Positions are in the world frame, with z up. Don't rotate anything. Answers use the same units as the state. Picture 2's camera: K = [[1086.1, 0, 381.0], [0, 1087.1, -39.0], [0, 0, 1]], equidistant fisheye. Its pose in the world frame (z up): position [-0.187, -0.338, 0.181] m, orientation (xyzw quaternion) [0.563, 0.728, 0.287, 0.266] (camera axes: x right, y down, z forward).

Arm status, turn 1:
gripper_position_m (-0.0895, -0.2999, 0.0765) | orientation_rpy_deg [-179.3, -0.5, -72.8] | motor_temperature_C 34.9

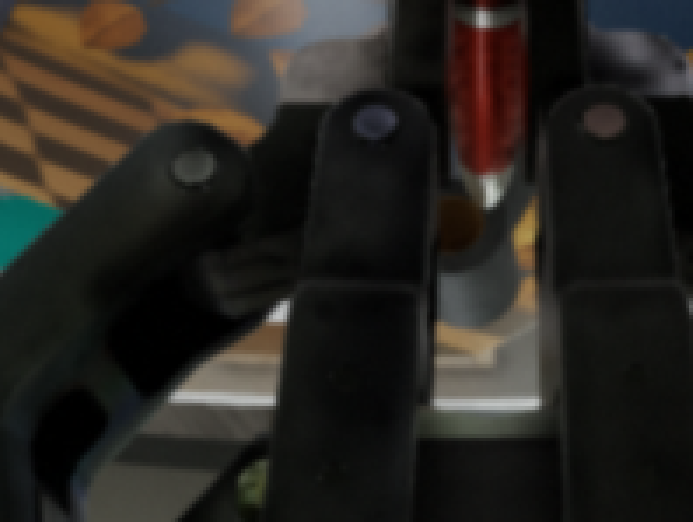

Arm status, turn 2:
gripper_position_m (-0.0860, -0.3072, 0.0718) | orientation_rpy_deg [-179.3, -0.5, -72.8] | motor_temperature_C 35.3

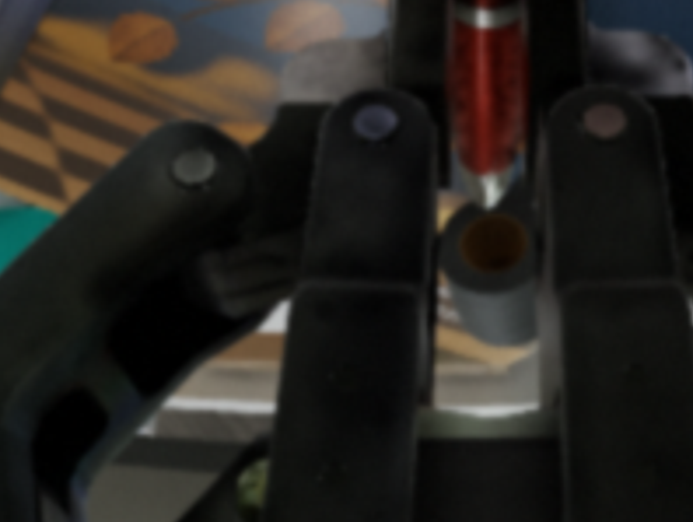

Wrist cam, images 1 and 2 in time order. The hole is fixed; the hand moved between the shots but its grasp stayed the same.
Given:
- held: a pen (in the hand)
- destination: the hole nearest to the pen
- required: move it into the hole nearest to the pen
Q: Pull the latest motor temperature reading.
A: 35.3 C
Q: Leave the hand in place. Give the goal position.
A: (-0.0860, -0.3072, 0.0718)
